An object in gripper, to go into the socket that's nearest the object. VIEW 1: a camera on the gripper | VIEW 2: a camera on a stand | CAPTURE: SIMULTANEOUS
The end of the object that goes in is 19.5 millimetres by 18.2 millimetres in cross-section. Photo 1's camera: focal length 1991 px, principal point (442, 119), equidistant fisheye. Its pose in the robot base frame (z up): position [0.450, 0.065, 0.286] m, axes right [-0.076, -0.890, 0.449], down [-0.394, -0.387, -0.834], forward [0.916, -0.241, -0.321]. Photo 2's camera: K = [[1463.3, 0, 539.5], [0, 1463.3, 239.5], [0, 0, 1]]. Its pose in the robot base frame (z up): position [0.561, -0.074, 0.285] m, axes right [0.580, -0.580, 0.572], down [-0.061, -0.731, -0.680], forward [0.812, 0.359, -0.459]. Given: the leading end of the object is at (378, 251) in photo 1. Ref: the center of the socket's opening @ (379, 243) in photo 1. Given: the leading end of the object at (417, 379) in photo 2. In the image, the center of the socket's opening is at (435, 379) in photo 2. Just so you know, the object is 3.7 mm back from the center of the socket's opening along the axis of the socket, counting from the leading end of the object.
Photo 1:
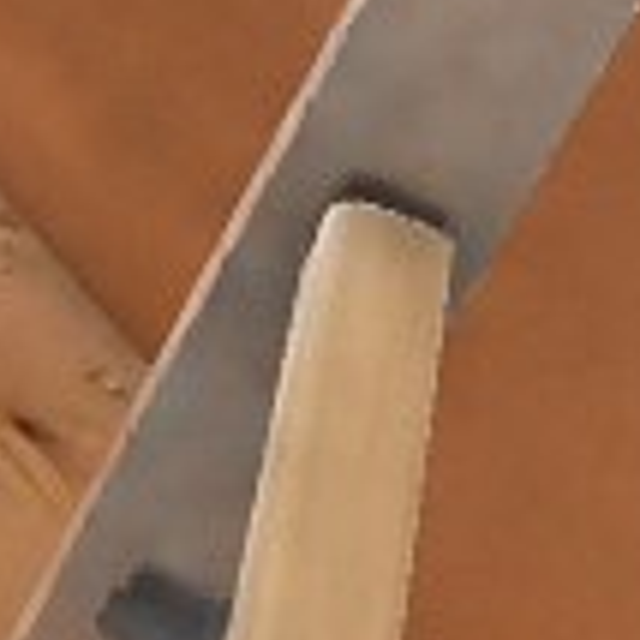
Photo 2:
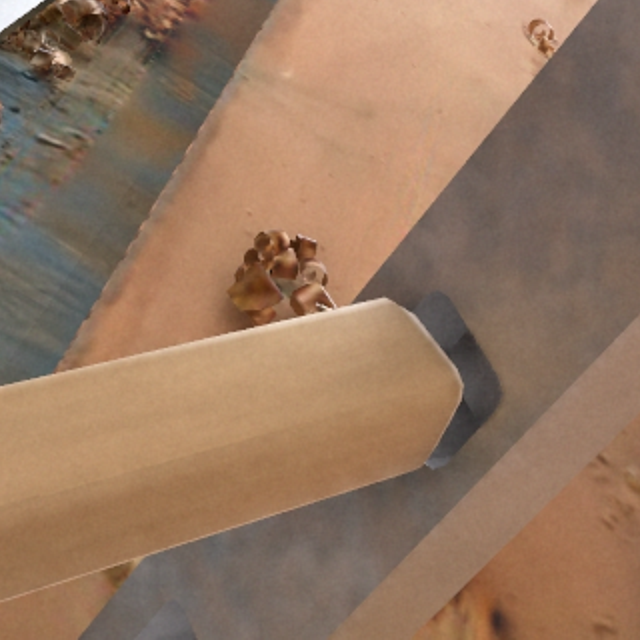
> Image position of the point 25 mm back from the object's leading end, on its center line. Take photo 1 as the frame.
(360, 356)

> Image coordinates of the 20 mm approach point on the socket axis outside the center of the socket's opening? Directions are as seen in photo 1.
(373, 300)

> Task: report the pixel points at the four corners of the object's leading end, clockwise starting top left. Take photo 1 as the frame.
(341, 189), (454, 230), (414, 311), (304, 272)

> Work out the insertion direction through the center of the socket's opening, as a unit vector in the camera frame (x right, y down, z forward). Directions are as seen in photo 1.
[0.02, -0.35, 0.94]

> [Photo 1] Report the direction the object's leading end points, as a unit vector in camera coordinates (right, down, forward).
[0.07, -0.53, 0.85]

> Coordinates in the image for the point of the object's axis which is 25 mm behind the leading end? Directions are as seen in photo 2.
(263, 421)

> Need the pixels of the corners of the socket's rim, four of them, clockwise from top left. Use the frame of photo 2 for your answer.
(438, 280), (510, 395), (432, 478), (366, 364)

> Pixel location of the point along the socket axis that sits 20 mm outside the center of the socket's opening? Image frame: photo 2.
(328, 388)

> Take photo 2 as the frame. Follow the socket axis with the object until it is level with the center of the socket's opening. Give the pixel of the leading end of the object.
(435, 377)

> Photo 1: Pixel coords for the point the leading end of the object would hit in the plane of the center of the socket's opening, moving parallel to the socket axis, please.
(379, 241)

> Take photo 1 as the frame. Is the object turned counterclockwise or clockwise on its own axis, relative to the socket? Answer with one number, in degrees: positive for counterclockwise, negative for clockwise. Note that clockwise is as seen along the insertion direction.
6

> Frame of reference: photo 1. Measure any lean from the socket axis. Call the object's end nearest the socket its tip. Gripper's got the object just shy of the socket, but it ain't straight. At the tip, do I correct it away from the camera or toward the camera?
Away

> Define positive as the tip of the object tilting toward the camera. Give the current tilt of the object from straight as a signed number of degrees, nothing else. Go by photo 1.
12

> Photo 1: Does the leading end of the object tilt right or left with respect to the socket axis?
right

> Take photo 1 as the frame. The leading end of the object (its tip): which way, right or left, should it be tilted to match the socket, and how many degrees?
Left, 2°
